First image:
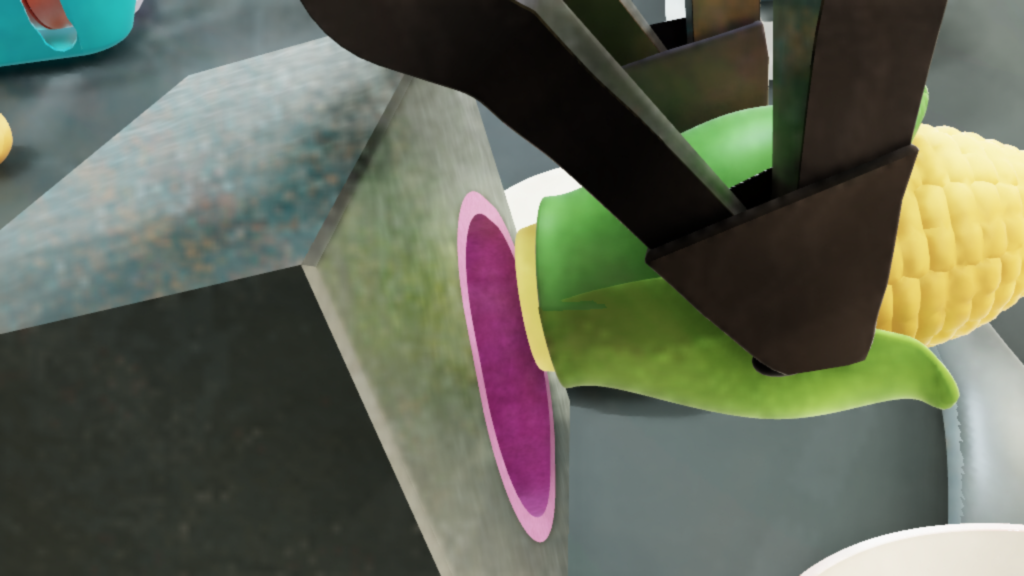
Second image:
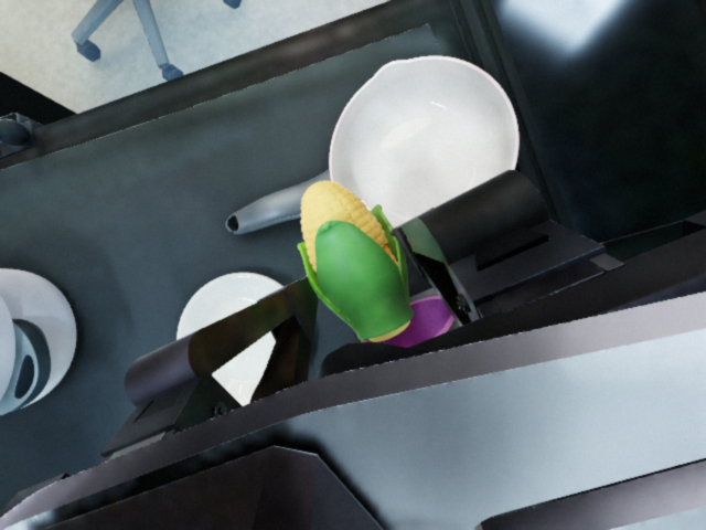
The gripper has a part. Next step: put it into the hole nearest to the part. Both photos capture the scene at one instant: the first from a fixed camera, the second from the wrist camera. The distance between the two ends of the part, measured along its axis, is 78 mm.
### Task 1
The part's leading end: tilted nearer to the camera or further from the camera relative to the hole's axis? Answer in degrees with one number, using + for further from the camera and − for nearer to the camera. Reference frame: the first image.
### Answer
-2.3
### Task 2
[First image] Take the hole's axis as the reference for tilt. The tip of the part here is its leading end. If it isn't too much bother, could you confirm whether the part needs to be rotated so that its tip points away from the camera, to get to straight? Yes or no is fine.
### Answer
Yes
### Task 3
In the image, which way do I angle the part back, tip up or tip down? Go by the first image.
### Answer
Tip down
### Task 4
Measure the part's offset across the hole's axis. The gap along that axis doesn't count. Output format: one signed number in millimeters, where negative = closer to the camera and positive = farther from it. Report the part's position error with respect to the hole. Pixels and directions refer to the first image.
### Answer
5.5
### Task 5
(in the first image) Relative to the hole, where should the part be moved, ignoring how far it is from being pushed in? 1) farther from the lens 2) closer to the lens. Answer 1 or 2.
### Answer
2
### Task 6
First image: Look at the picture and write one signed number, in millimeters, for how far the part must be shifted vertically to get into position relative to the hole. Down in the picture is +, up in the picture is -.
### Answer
+8.6 mm
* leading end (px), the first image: (528, 300)
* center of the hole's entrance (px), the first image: (514, 360)
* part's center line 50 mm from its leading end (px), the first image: (860, 247)
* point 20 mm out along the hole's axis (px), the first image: (646, 334)
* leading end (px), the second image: (389, 329)
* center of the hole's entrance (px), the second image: (408, 323)
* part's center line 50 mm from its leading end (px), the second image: (343, 237)
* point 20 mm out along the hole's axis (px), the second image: (391, 288)
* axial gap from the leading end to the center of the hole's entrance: 3.0 mm
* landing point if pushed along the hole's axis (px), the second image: (392, 334)
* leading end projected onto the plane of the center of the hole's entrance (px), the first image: (510, 304)
